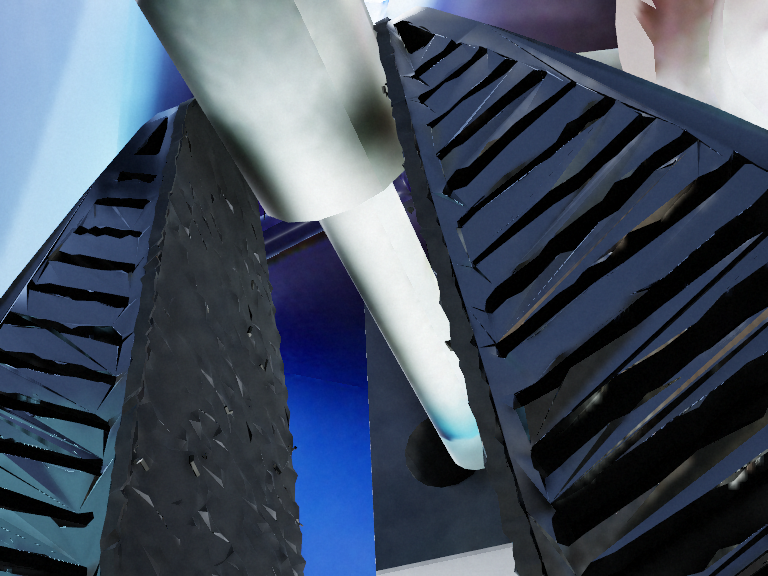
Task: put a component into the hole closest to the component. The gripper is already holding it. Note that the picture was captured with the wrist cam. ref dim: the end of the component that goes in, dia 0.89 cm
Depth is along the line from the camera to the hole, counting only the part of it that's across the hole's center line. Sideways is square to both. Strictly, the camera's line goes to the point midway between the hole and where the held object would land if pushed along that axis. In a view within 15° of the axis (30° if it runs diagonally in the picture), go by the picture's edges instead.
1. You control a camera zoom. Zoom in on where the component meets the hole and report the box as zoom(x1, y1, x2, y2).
zoom(380, 300, 650, 570)
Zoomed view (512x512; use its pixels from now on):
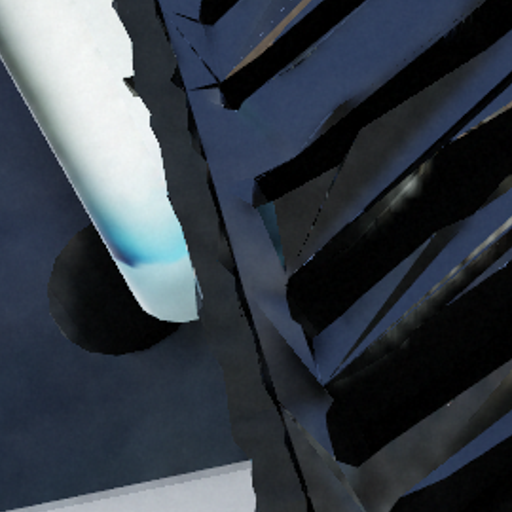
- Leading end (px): (186, 272)
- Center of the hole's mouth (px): (123, 280)
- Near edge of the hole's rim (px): (159, 343)
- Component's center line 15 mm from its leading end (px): (127, 157)
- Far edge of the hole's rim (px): (90, 222)
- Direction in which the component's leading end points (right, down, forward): [0.36, 0.69, 0.63]
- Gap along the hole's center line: 3 mm
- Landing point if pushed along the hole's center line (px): (195, 289)
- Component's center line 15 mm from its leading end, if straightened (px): (129, 170)
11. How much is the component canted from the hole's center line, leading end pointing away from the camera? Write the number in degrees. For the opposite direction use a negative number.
-4
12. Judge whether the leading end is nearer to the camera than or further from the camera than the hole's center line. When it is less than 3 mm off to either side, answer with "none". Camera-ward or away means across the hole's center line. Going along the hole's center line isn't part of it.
Nearer
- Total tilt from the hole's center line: 5°
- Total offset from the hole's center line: 6 mm
